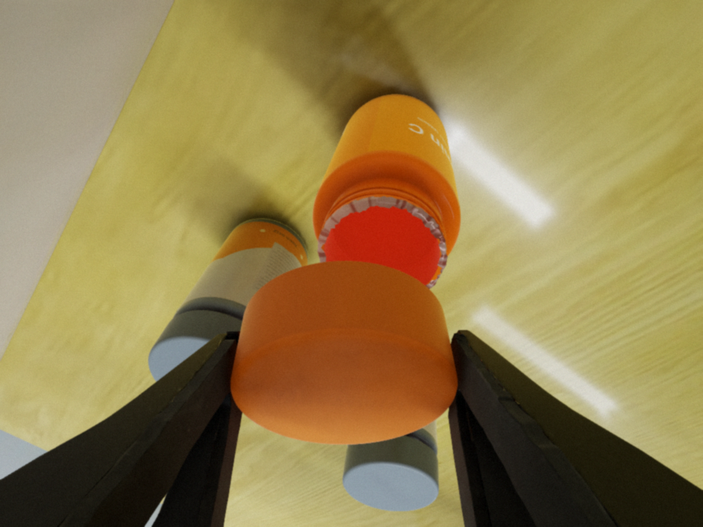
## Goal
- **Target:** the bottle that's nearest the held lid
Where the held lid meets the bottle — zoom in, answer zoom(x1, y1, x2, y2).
zoom(170, 110, 560, 500)
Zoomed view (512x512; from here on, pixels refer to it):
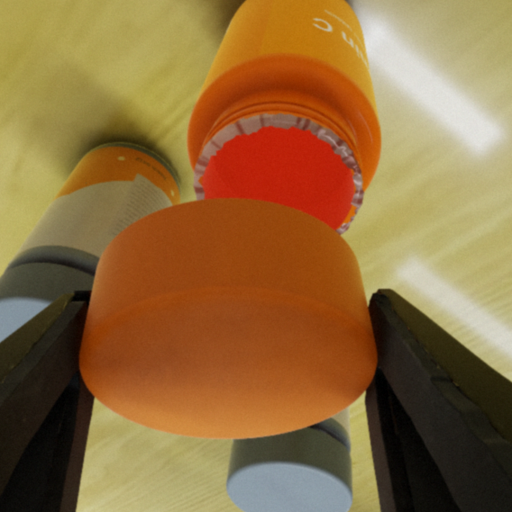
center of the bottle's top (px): [277, 192]
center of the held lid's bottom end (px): [228, 291]
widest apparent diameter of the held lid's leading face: 265 px
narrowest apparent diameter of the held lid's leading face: 161 px
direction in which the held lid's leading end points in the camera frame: [-0.02, -0.69, 0.72]
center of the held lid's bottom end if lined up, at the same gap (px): [265, 288]
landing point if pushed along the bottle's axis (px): [247, 195]
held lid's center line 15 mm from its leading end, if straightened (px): [216, 354]

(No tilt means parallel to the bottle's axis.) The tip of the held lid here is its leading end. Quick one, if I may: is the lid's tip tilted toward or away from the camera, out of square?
Toward

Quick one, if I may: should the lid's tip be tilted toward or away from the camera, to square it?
Away

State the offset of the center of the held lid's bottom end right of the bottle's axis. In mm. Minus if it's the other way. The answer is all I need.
-6.9

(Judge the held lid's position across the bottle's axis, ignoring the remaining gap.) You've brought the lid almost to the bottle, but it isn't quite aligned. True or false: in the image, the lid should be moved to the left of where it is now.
False

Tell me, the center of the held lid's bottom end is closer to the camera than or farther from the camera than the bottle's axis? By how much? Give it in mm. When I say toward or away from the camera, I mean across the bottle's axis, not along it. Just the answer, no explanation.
farther, 2.3 mm

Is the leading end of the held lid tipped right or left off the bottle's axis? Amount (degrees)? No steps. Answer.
left, 9°

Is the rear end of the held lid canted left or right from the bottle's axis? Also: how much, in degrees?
right, 9°

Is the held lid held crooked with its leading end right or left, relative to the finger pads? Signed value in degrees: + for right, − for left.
-1
